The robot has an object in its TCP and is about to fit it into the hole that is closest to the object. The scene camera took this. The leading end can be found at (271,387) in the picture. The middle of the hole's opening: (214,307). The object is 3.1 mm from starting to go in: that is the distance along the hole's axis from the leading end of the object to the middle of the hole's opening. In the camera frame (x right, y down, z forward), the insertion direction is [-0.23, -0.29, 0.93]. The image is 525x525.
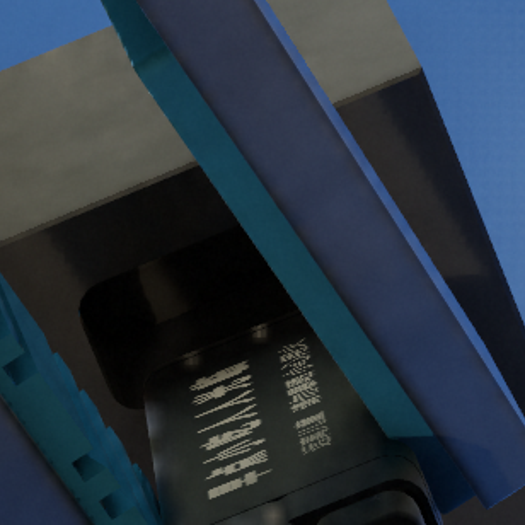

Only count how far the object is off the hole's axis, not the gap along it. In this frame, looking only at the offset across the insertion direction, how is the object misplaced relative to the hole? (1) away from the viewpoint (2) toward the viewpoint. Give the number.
1

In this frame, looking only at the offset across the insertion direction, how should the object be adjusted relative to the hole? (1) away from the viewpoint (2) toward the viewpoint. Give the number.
2

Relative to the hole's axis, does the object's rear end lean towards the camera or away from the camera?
towards
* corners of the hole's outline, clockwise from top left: (69,295), (308,196), (358,320), (121,419)
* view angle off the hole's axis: 22°
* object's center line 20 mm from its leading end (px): (283,439)
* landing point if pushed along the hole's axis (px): (265,373)
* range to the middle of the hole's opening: 66.6 cm
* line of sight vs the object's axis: 12°
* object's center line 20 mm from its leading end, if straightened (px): (309,475)
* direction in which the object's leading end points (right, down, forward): [-0.14, -0.14, 0.98]

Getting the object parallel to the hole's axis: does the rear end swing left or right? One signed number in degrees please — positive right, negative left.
2

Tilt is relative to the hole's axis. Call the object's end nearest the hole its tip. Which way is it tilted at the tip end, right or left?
right
